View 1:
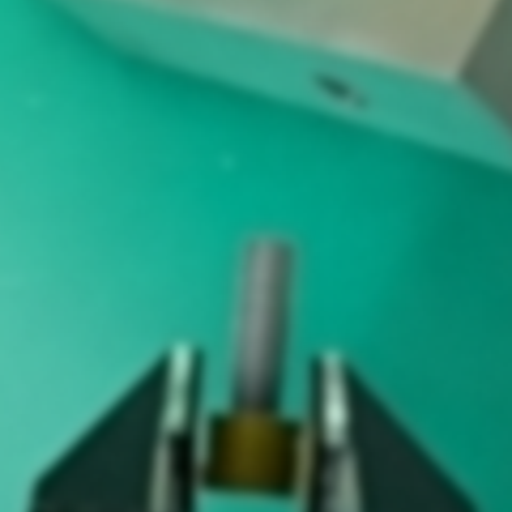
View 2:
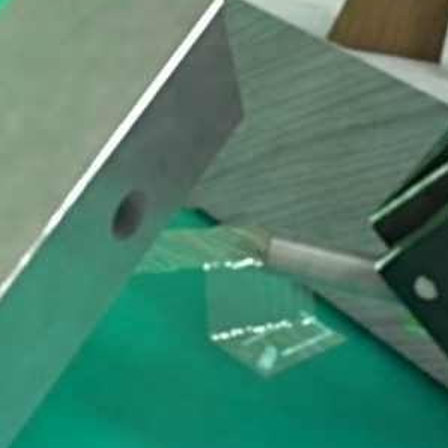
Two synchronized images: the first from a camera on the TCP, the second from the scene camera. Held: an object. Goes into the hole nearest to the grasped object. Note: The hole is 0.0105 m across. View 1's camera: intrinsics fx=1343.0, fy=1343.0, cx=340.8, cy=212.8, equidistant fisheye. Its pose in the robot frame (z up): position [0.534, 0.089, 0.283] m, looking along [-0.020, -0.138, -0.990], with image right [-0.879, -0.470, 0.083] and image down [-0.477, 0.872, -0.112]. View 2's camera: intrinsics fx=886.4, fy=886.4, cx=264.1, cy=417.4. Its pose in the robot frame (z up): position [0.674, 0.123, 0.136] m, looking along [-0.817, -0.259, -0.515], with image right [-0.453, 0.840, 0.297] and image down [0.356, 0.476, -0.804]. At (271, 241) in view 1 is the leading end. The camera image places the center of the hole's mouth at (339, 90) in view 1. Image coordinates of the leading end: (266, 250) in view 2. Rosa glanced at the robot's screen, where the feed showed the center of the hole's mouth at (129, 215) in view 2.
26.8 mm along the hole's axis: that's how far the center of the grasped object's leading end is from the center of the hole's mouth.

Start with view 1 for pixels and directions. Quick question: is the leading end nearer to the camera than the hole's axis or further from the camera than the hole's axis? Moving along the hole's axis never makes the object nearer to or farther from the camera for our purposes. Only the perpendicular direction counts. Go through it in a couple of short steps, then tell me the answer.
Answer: View 1: leading end at (271, 241), hole at (339, 90)
View 2: leading end at (266, 250), hole at (129, 215)
Let g be the gap along the axis, d the offset away from view 1's camera, and s the offset to the right in view 1
s ≈ 1.9 mm
In view 1 it looks 25.1 mm out along the axis: 0.98 g + 0.22 d = 25.1
In view 2 it looks -5.5 mm across the axis (down is positive): 0.92 d - 0.39 s = -5.5
Solving: g = 26.8 mm, d = -5.2 mm
Answer: nearer

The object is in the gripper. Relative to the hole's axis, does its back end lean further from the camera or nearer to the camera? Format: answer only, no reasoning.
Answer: nearer

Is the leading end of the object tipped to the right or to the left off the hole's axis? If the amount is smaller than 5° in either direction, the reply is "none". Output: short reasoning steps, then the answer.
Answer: Leading end at (271, 241)
30 mm back along its center line: (252, 439)
If it were straight, that would be at (176, 416)
The difference has a component of 77.1 px to the right
At about 6.69 px/mm, that's 77.1 / 6.69 = 11.5 mm
Its back end leans asin(11.5 / 30) = 23° that way, so its leading end points to the left
Answer: left

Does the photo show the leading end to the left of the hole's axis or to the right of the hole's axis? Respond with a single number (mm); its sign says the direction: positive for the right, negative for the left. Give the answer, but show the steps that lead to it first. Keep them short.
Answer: Leading end at (271, 241), hole at (339, 90)
Gap along the axis ≈ 26.8 mm
Pushed straight in, it lands at (353, 90)
Its miss has a component of 12.1 px to the right
Scale that way ≈ 6.38 px/mm
Offset = 12.1 / 6.38 = 1.9 mm
Answer: 1.9

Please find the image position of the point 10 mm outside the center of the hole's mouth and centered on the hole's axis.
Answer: (309, 145)

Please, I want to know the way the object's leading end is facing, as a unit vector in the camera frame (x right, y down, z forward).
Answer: [0.08, -0.98, 0.21]

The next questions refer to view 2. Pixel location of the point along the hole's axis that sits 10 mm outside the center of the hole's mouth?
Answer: (174, 238)

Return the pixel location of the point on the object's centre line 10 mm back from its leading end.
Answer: (322, 264)

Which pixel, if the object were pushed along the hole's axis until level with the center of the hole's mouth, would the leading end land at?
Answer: (142, 187)
